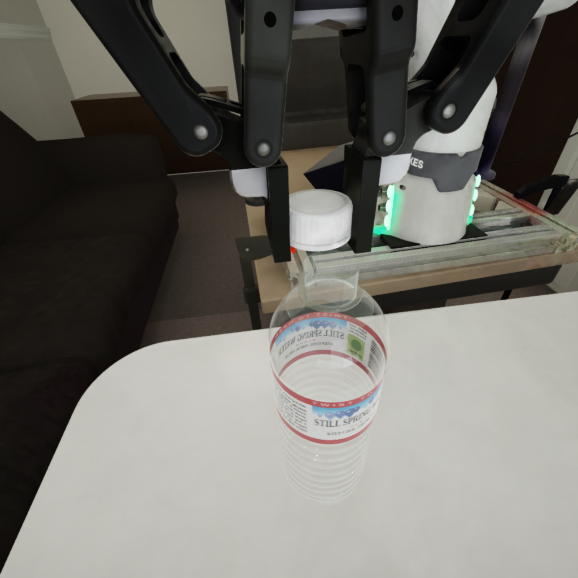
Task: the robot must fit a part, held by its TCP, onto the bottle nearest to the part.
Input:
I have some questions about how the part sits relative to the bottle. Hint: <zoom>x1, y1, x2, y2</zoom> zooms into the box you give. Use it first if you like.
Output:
<zoom>220, 140, 410, 330</zoom>
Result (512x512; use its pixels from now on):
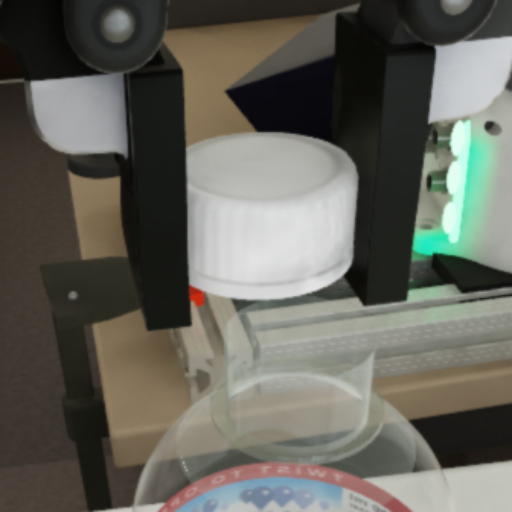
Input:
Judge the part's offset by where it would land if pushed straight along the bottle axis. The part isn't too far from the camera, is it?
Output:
Yes, it is.
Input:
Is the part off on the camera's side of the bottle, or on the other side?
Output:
the other side
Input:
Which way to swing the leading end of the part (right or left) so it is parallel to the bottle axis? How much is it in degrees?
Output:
0.5 deg right
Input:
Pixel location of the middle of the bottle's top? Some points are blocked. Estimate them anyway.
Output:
(296, 401)
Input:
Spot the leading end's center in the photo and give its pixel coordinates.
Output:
(260, 253)
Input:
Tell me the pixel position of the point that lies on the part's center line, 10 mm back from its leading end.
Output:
(261, 193)
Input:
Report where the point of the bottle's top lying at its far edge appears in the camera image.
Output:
(296, 352)
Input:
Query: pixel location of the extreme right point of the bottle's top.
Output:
(385, 403)
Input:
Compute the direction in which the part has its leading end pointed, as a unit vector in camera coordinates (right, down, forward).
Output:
[0.04, 0.78, 0.62]
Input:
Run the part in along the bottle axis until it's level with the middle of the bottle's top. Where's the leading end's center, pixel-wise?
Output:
(258, 387)
